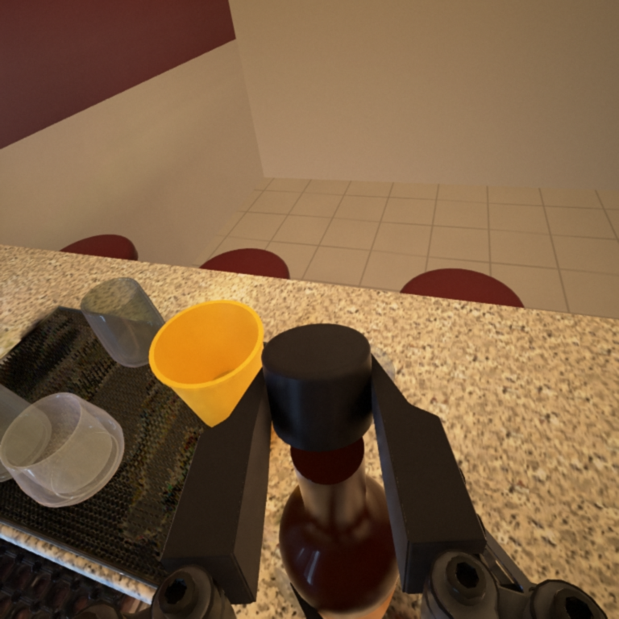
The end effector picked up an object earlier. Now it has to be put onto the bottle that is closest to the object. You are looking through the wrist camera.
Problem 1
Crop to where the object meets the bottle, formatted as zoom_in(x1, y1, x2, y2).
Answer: zoom_in(200, 270, 500, 570)
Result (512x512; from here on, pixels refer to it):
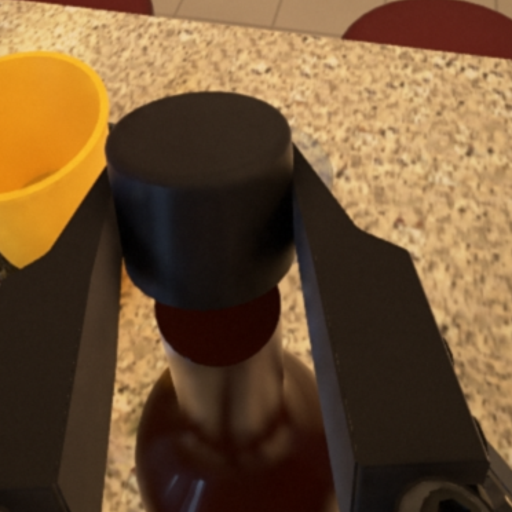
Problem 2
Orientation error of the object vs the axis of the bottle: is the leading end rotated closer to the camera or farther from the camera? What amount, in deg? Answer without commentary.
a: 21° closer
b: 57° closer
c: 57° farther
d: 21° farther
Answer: a
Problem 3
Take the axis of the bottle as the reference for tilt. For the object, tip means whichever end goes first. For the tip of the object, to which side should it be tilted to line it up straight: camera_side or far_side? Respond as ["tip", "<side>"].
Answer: ["tip", "far_side"]
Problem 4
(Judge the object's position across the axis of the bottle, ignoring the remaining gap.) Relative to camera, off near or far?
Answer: Near
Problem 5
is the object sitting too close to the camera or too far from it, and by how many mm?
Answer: too close to the camera, 4.1 mm
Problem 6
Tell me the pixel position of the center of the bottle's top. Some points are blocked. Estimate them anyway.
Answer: (216, 298)
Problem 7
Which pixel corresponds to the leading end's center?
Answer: (208, 245)
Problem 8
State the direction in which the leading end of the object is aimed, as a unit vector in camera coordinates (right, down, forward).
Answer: [0.10, 0.92, 0.39]
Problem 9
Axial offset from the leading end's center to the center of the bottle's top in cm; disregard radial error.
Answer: 3.03 cm
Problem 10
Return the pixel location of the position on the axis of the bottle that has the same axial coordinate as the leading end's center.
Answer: (205, 225)
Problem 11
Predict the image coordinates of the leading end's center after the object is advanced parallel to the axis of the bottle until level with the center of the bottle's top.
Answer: (220, 317)
